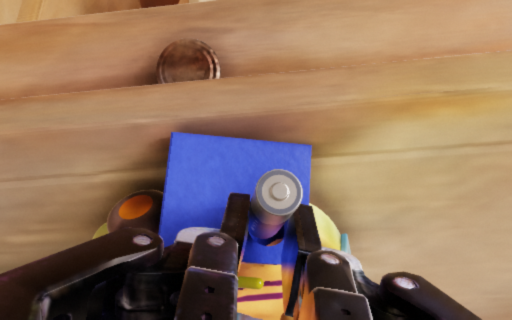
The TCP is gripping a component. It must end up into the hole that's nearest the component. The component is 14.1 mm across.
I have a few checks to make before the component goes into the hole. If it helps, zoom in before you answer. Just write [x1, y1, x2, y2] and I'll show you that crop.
[210, 180, 310, 280]
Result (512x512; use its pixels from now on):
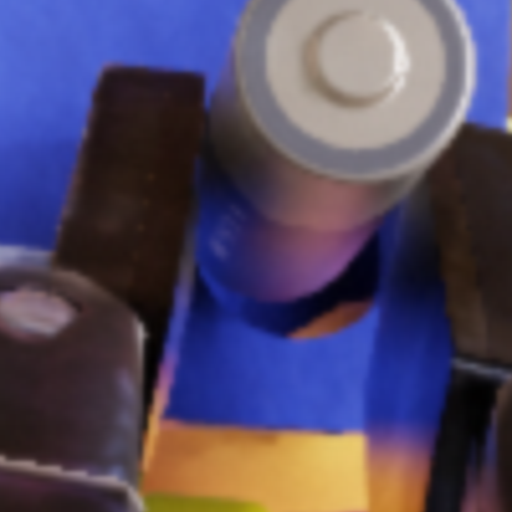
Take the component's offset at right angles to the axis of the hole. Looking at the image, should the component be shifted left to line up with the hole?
No
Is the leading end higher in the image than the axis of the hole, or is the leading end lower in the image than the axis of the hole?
higher
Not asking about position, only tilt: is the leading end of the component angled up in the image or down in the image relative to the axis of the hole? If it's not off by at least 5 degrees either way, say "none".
none
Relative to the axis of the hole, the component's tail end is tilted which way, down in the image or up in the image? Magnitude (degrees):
0 degrees
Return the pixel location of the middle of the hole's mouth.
(298, 231)
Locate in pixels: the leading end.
(270, 208)
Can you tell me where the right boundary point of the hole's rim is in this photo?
(404, 233)
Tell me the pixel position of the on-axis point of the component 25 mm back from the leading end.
(307, 143)
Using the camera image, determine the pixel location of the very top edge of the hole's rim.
(297, 127)
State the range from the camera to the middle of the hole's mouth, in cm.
19.9 cm
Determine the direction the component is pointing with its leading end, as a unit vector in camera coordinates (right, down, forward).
[-0.08, 0.29, 0.95]
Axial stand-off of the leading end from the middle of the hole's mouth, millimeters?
Can't tell exactly when looking along the axis: roughly 0 to 6 mm. A side view would settle it.
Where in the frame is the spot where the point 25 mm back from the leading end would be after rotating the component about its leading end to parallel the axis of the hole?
(306, 146)
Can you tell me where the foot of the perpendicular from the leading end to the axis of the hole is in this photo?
(300, 229)
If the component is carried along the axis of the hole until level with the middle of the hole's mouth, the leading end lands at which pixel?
(269, 211)
